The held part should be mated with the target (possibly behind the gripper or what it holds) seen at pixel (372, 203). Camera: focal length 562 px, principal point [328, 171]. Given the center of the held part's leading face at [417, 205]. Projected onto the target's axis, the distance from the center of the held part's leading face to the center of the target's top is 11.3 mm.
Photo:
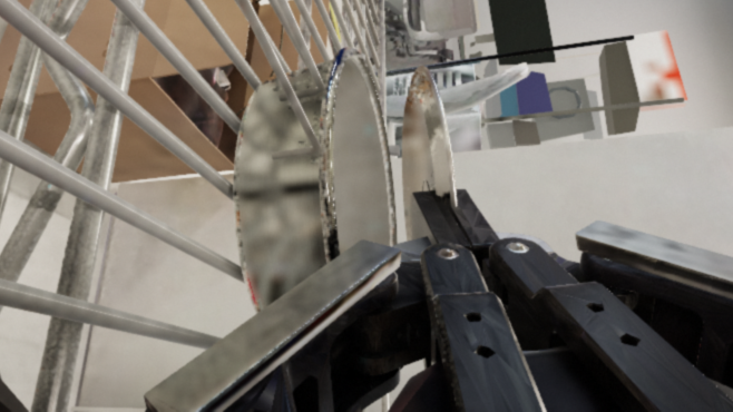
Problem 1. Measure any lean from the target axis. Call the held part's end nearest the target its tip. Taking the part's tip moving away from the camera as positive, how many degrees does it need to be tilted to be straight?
14°
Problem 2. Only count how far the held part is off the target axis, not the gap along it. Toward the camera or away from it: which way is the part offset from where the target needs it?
Away
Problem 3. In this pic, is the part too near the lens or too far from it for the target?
Too far
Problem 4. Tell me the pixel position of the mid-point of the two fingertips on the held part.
[437, 221]
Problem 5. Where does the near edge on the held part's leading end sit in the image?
[438, 204]
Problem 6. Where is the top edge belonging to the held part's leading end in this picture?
[408, 88]
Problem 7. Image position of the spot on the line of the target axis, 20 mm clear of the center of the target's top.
[435, 199]
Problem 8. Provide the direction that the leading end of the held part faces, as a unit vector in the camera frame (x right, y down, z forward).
[-1.00, 0.06, 0.01]
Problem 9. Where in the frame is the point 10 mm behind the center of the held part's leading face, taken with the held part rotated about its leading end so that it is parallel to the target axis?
[445, 203]
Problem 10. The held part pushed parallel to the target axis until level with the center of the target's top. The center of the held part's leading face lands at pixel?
[386, 207]
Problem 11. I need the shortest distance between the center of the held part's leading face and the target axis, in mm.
26.4 mm
